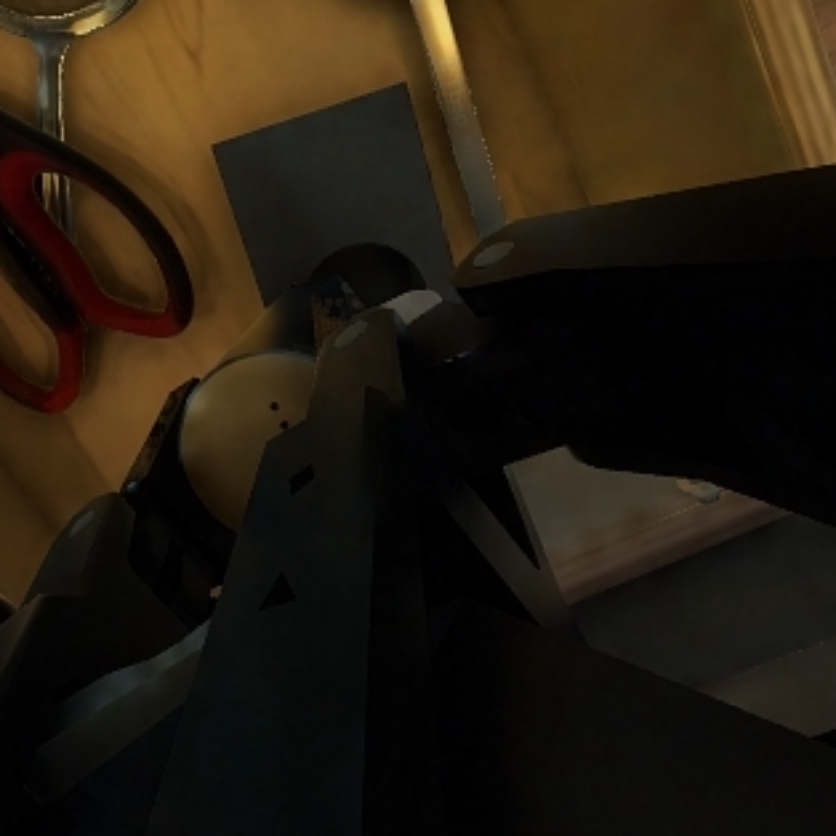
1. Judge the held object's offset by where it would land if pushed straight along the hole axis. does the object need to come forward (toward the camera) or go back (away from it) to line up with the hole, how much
forward, 3.8 mm
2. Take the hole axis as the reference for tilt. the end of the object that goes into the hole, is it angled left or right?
right
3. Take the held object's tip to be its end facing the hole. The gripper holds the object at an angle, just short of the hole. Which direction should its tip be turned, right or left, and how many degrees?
Left, 4 degrees
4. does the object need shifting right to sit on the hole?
yes
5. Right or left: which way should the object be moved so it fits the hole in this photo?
right
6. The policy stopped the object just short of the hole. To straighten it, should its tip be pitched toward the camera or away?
Its tip should be pitched toward the camera.
